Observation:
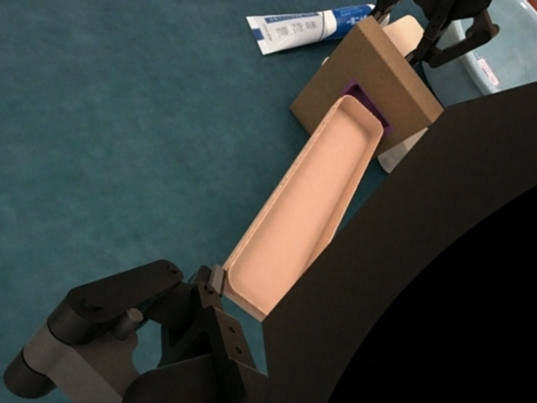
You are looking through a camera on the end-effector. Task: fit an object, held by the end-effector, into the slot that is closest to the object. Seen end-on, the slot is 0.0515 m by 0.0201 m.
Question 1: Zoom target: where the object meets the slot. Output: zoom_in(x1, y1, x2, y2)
zoom_in(140, 10, 440, 310)
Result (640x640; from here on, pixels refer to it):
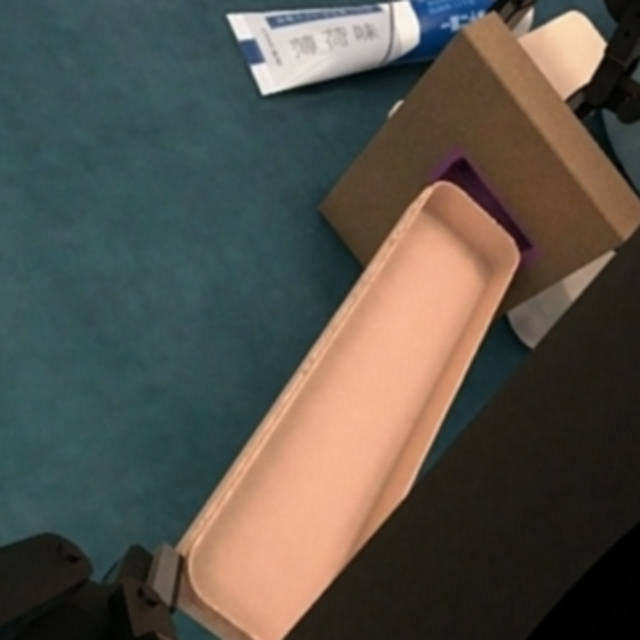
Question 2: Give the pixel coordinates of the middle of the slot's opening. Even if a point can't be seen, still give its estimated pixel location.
x=483, y=214
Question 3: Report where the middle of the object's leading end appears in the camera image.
x=470, y=221
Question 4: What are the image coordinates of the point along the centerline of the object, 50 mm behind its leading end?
x=429, y=292
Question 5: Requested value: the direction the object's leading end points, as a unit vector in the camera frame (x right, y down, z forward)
[0.48, -0.70, 0.53]
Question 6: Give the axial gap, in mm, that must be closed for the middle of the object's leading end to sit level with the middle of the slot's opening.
11.8 mm
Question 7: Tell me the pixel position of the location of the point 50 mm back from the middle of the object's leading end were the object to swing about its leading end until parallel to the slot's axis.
x=400, y=275
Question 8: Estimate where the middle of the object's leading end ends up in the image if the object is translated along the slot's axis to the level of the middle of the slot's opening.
x=485, y=210
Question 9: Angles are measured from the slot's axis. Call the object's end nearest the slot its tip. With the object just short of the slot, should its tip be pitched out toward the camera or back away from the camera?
Out toward the camera
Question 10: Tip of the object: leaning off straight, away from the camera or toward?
Away
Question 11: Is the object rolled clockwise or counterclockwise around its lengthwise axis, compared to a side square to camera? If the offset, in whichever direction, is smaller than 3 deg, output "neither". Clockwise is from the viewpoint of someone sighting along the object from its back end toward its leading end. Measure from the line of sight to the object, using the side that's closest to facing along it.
Clockwise
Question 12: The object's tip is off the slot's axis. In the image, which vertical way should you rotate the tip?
Down
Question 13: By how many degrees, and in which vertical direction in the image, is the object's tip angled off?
14° up
